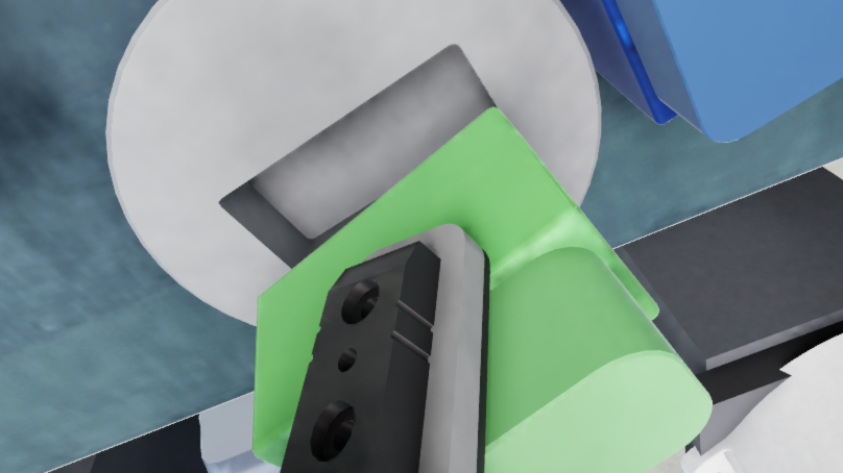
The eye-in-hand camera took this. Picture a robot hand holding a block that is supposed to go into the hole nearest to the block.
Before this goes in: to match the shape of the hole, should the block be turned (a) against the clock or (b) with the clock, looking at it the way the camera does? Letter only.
b
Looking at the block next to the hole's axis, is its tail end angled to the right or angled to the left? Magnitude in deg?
right, 4°
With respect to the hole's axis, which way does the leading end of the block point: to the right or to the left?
left
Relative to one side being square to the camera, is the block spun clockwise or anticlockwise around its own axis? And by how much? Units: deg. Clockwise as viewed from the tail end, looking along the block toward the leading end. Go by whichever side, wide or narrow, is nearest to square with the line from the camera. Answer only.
anticlockwise, 23°
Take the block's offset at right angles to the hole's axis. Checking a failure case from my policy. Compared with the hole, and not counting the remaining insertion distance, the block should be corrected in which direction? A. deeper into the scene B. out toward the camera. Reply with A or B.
B
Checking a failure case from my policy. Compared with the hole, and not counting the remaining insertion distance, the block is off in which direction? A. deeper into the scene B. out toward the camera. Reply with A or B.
A
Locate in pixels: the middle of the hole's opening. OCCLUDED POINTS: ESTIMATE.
(375,175)
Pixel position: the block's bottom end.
(417,244)
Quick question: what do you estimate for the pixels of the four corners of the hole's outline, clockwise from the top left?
(214,202), (456,40), (525,151), (310,285)
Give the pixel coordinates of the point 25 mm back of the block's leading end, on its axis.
(447,329)
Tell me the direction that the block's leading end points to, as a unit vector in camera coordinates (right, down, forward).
[-0.25, -0.50, 0.83]
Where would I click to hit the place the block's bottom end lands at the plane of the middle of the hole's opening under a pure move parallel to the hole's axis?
(405,197)
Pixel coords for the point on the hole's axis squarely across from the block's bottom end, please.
(383,222)
